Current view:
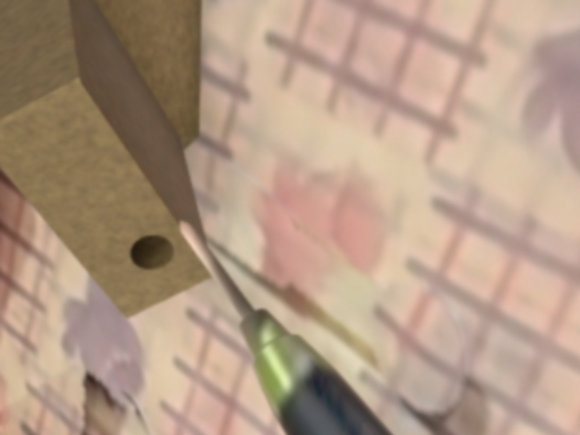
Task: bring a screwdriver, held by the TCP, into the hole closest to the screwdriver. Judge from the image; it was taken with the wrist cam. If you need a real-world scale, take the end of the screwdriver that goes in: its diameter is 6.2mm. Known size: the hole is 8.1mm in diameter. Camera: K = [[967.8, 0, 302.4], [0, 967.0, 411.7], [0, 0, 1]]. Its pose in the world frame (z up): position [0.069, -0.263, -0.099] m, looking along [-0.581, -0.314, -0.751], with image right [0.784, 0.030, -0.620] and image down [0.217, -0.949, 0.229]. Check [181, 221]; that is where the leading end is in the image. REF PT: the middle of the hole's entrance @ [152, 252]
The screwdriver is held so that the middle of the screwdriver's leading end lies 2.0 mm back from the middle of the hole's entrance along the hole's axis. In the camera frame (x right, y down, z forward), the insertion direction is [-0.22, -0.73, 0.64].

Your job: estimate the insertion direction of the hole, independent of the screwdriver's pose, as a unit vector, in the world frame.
[-0.71, 0.49, -0.51]
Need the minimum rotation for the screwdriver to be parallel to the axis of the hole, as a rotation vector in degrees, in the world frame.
[-10, -17, -2]
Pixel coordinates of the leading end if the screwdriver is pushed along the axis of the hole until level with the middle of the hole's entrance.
[179, 214]
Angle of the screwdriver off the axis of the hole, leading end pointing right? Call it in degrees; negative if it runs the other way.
-18
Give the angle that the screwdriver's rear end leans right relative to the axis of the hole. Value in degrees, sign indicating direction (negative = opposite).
18
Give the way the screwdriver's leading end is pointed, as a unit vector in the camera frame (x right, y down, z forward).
[-0.51, -0.72, 0.47]
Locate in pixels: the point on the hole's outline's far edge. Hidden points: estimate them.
[155, 269]
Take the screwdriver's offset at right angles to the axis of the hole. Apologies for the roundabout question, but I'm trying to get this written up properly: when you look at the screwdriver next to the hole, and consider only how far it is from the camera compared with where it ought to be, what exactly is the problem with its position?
It's too close to the camera
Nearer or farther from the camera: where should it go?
farther
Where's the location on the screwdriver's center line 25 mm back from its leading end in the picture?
[248, 314]
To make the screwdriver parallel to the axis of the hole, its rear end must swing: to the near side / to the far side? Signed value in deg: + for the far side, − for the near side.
-8
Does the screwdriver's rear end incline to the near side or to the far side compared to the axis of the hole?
Far side
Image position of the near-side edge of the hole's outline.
[148, 235]
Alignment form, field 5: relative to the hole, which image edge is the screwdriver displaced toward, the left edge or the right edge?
Right edge
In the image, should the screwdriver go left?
Yes
